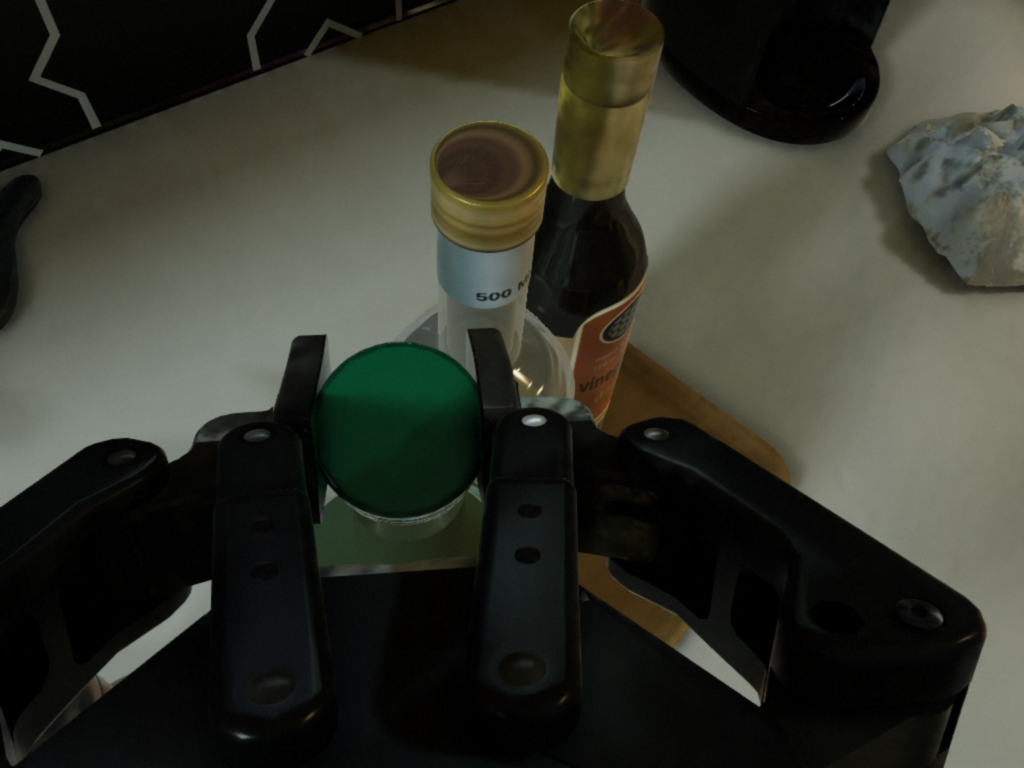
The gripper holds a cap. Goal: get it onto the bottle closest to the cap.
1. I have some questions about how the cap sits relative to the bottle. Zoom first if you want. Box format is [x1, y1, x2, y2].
[250, 320, 550, 620]
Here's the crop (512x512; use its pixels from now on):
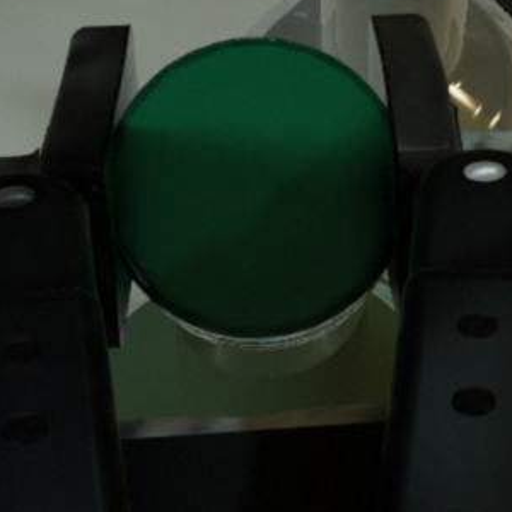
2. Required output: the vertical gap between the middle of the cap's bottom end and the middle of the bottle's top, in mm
18.6
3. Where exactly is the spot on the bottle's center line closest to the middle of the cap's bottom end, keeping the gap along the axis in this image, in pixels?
(262, 214)
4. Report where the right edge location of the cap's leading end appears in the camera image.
(394, 202)
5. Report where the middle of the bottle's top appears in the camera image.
(267, 283)
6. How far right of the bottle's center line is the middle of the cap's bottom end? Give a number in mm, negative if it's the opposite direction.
-0.1
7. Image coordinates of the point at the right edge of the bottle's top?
(368, 273)
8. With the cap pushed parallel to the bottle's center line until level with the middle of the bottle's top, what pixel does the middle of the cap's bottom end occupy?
(267, 283)
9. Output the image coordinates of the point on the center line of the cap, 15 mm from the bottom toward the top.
(258, 195)
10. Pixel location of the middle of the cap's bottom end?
(261, 215)
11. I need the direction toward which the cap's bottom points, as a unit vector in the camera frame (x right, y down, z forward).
[-0.10, 0.20, 0.97]
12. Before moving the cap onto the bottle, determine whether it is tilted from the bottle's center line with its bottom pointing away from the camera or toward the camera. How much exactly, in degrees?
20° away
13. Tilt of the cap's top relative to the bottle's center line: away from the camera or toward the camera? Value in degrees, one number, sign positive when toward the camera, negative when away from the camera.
+20
